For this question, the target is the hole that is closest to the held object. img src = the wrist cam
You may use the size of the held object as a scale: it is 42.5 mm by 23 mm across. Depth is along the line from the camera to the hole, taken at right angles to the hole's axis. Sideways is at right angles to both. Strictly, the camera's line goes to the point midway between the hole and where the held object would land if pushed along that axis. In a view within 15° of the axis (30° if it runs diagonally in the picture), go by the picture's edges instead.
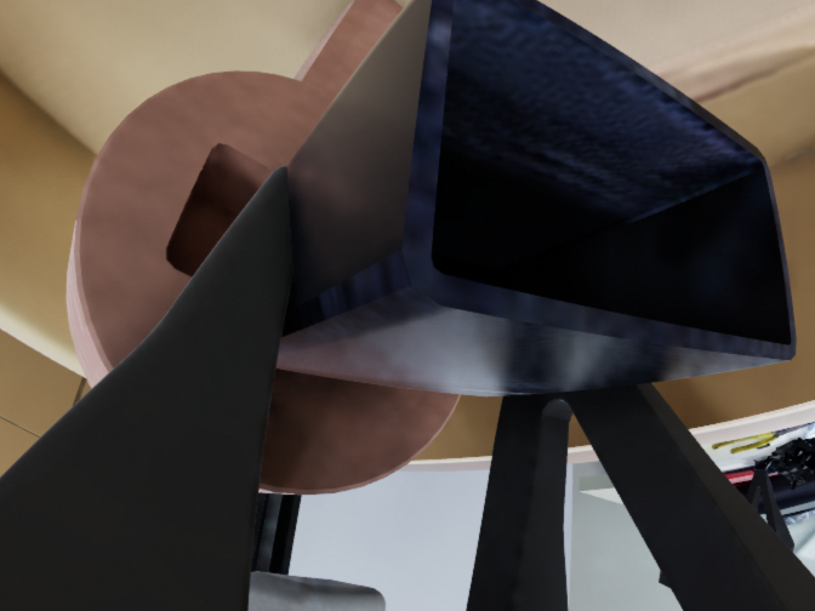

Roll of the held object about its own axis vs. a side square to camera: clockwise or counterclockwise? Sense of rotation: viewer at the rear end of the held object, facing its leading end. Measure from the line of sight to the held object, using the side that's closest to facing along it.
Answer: Clockwise

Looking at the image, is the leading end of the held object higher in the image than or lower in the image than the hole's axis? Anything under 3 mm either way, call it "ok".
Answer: Lower

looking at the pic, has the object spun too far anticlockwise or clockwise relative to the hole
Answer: anticlockwise

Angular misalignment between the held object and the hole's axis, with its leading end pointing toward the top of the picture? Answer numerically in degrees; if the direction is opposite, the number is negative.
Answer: 1.3

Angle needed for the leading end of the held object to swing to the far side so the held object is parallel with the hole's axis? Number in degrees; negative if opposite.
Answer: -13.6

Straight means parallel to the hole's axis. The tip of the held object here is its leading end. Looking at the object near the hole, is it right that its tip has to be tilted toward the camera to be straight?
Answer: Yes

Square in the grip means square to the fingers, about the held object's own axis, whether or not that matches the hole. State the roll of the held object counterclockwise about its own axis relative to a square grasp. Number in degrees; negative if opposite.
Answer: 8.8

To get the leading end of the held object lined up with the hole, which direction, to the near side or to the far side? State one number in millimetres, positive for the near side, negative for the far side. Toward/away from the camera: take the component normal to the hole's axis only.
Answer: 0.1

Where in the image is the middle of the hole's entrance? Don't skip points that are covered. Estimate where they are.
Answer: (309, 256)

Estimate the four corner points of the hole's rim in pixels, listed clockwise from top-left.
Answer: (216, 138), (420, 251), (406, 368), (160, 261)

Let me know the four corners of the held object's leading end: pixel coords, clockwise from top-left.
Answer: (258, 200), (498, 265), (493, 397), (228, 359)

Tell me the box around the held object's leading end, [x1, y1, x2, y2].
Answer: [228, 200, 498, 397]

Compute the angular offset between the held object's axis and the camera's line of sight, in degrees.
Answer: 26.2

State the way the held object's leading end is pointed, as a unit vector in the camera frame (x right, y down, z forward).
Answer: [-0.54, 0.32, 0.78]

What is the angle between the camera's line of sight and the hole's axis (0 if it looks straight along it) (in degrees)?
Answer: 35.7

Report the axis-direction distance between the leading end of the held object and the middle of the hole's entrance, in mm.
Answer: 8.5

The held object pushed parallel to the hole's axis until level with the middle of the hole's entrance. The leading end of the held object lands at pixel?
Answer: (351, 323)
